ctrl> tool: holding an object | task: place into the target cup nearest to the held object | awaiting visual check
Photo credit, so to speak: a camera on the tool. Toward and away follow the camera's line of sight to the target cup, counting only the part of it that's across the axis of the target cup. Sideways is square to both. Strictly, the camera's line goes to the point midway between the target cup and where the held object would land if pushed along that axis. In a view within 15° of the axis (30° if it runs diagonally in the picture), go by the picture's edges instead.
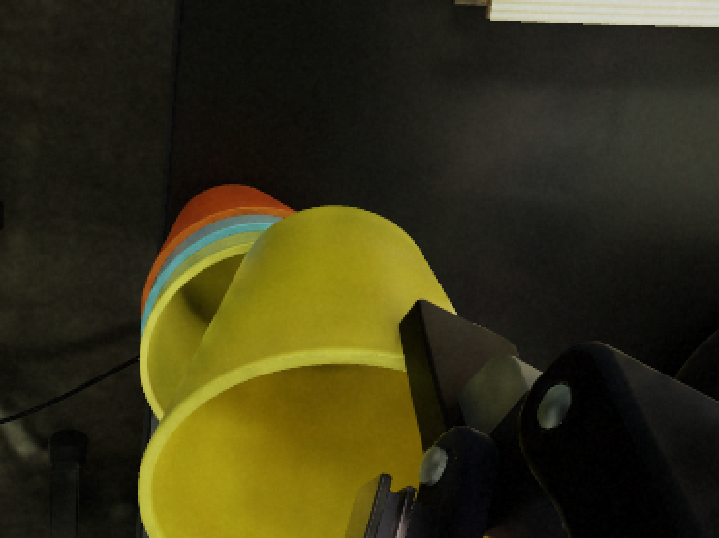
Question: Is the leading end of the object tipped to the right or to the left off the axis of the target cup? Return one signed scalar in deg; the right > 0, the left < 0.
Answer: 14
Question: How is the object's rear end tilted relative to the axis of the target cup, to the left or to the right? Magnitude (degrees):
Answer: 14° left
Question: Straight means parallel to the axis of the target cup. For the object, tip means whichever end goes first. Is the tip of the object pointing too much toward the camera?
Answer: Yes
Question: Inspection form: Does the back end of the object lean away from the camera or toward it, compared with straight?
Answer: The back end leans 5° away from the camera.
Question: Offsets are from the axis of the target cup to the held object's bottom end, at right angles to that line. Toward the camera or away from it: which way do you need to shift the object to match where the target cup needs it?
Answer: Away
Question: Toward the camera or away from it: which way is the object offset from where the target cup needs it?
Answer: Toward
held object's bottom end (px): x=333, y=292
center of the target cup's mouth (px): x=268, y=362
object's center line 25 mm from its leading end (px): x=334, y=341
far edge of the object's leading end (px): x=362, y=363
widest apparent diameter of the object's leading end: 191 px
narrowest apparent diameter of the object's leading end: 163 px
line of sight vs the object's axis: 31°
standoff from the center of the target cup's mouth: 9.1 mm
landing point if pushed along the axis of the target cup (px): x=327, y=281
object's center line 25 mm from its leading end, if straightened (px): x=354, y=327
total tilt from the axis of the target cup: 15°
